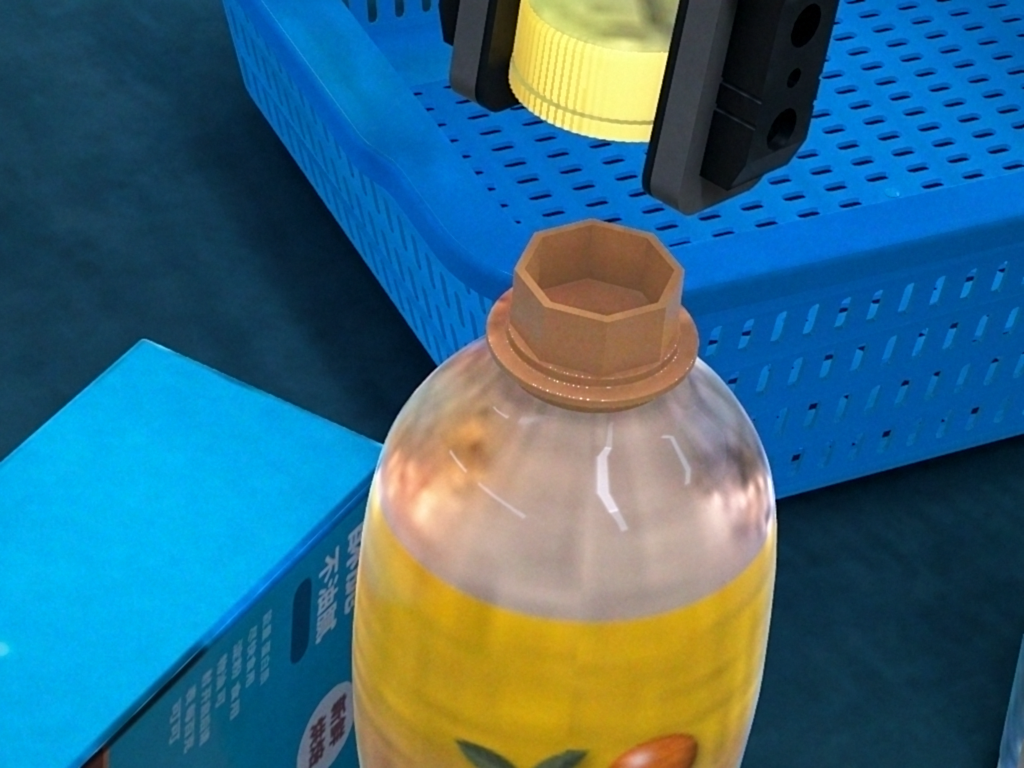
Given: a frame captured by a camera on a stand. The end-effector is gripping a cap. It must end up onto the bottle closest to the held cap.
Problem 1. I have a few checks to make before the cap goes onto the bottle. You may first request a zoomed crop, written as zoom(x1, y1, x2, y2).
zoom(370, 0, 820, 450)
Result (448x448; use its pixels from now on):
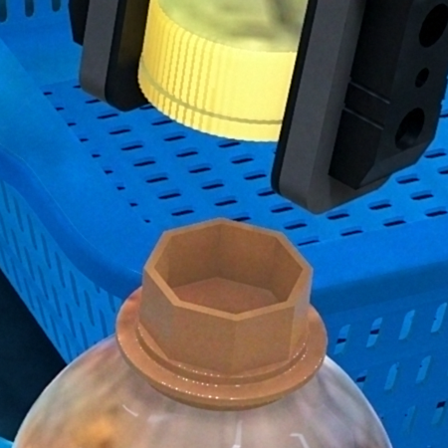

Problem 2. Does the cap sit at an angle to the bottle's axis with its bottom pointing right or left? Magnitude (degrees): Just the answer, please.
2° left

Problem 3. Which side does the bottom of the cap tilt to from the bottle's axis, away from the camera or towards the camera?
Towards

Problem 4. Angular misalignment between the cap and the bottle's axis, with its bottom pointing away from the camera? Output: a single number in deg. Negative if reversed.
-5

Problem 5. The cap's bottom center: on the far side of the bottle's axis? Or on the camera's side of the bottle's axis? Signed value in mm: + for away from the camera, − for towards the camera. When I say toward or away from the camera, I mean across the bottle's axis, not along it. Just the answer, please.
+0.1

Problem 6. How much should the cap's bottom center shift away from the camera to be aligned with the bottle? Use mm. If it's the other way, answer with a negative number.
-0.1
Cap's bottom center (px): (244, 88)
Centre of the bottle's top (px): (228, 267)
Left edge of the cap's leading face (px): (138, 74)
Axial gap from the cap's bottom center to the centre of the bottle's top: 31.9 mm
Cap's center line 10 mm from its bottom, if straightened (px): (249, 29)
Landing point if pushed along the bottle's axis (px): (227, 267)
